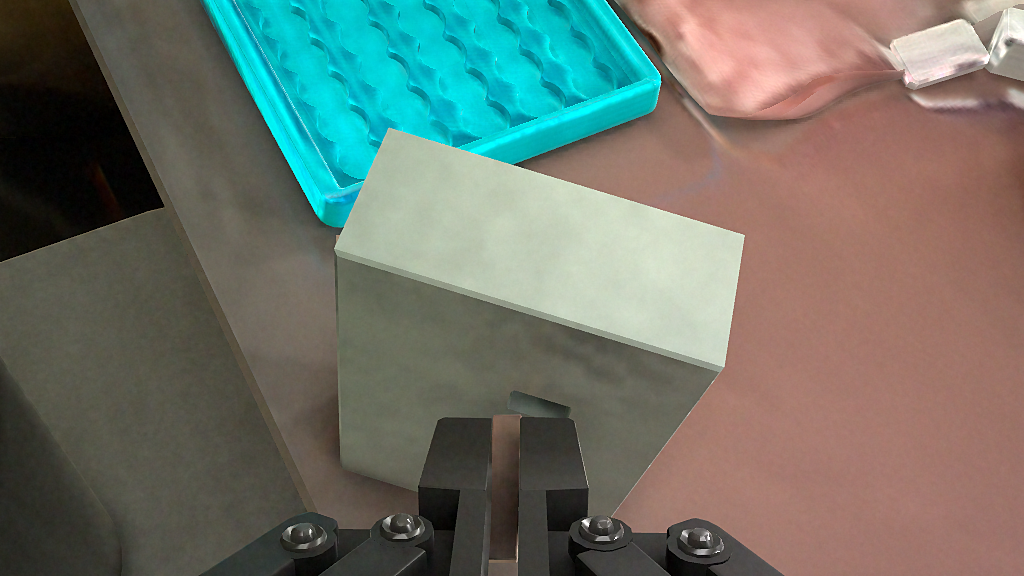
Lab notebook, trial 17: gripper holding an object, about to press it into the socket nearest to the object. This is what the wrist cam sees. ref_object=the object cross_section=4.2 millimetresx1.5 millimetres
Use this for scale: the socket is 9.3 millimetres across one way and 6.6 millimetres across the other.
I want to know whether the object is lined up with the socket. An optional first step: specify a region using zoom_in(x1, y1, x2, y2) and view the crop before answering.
zoom_in(380, 326, 630, 576)
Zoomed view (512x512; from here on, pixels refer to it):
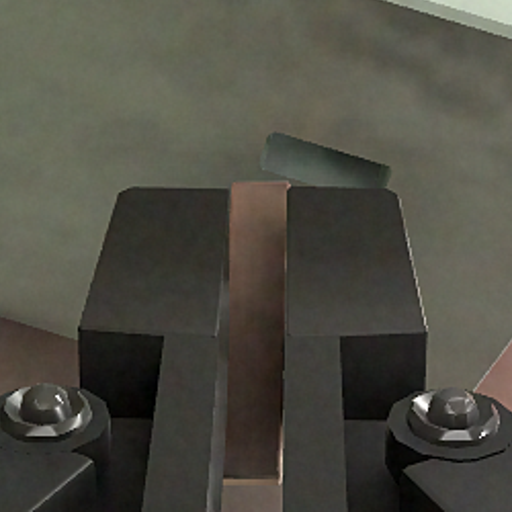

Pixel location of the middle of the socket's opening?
[324, 167]

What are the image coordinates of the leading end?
[261, 185]

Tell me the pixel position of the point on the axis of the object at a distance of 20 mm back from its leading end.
[249, 458]

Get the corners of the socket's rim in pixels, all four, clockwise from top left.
[269, 129], [395, 168], [377, 204], [256, 167]

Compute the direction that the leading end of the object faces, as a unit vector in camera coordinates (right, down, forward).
[0.04, -0.81, 0.58]

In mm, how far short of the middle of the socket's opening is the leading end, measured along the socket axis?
3 mm

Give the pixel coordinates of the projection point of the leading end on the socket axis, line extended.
[316, 199]

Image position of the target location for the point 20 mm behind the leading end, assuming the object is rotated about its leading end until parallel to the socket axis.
[184, 452]

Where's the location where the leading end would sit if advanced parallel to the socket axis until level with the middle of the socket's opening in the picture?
[270, 154]

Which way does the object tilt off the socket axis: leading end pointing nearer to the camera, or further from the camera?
Further

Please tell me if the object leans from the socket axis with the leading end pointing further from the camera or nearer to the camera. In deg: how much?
Further, 3.3 degrees

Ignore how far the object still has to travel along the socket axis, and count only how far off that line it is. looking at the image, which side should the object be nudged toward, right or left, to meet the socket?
right

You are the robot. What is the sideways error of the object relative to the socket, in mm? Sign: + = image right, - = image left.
-4 mm

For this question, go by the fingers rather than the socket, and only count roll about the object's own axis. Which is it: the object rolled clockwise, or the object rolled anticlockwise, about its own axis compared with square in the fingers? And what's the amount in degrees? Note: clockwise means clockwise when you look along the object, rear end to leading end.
Anticlockwise, 5.3 degrees

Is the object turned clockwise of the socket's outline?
No.

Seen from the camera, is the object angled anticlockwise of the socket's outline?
Yes

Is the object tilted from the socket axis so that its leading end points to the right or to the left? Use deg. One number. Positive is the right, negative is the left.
-12.3
